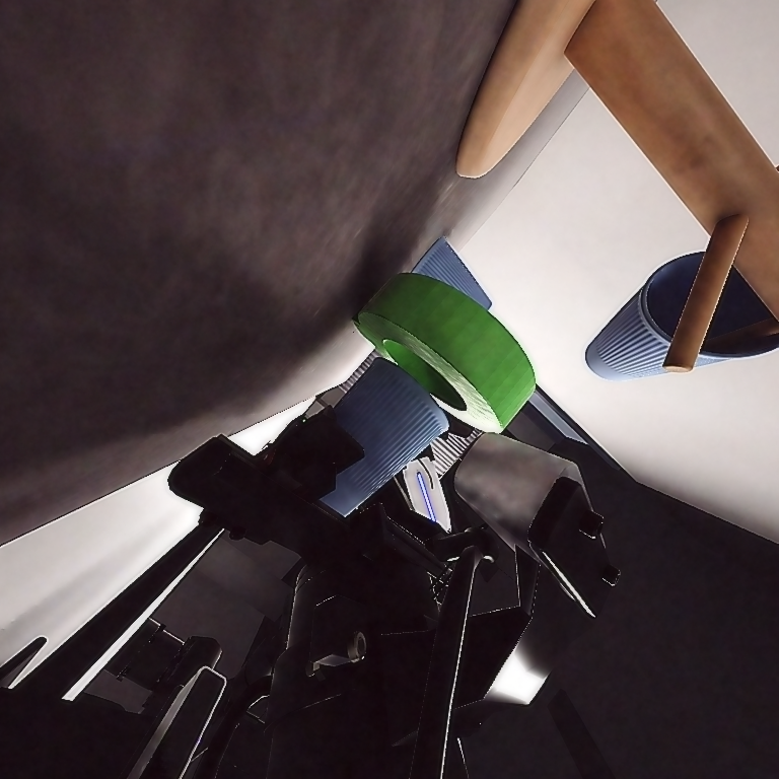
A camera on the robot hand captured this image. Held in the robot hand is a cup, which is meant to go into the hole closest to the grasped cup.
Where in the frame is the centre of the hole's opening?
(422, 376)
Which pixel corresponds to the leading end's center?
(409, 394)
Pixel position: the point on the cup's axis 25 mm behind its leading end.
(388, 415)
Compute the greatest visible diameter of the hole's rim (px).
108 px
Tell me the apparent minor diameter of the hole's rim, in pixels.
22 px
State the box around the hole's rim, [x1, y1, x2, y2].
[383, 339, 467, 411]
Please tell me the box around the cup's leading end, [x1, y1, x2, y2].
[374, 356, 449, 429]
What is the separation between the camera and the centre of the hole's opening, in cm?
19.4 cm
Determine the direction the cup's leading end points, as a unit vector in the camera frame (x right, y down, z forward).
[0.70, -0.68, 0.21]
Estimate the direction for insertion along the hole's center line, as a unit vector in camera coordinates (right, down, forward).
[0.65, -0.75, 0.06]
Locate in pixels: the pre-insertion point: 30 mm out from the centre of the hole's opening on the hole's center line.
(399, 403)
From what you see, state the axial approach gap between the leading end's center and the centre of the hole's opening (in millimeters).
18.8 mm
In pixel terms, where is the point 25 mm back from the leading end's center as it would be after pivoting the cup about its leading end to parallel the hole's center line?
(389, 417)
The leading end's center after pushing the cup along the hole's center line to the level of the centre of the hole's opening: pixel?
(424, 377)
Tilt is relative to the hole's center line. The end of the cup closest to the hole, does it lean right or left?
It leans right.
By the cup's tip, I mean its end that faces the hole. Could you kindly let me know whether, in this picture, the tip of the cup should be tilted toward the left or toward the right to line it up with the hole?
The tip should be tilted toward the left.
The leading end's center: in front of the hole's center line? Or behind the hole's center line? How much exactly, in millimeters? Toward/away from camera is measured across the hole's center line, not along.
Unclear from this view: somewhere between 3.0 mm in front and 15.0 mm behind. A closer look or another angle would help.
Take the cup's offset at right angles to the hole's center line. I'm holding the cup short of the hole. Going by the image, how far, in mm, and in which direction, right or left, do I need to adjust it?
1.3 mm, left
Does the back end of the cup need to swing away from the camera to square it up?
Yes
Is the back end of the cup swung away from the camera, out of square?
No
